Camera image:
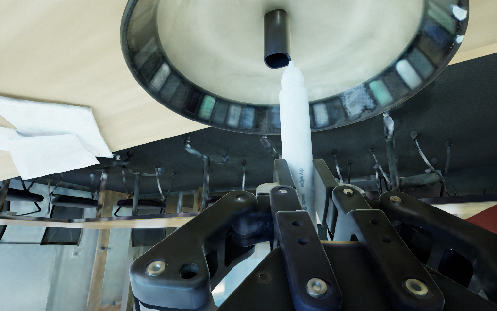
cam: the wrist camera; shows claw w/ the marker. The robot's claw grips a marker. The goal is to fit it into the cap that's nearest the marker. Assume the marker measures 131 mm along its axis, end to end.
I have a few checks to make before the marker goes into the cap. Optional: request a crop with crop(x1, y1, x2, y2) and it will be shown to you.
crop(240, 30, 340, 130)
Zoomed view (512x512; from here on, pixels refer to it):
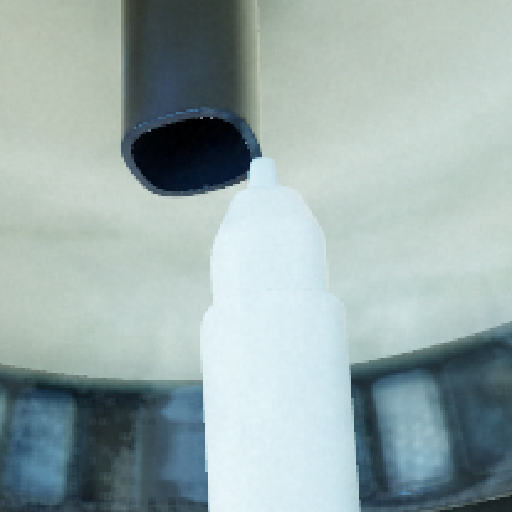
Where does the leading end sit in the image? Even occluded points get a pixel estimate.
(261, 160)
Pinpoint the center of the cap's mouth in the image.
(191, 155)
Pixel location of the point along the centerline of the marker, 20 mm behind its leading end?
(269, 292)
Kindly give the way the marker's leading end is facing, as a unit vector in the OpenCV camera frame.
[0.00, -0.95, 0.32]
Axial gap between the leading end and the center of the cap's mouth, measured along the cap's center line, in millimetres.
0.4 mm
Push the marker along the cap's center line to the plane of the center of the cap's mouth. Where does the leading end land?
(261, 158)
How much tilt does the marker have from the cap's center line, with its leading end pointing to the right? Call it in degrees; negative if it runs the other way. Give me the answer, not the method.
-1
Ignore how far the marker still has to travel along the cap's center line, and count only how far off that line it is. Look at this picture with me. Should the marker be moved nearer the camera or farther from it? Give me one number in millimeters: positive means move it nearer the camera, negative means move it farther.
+1.9 mm
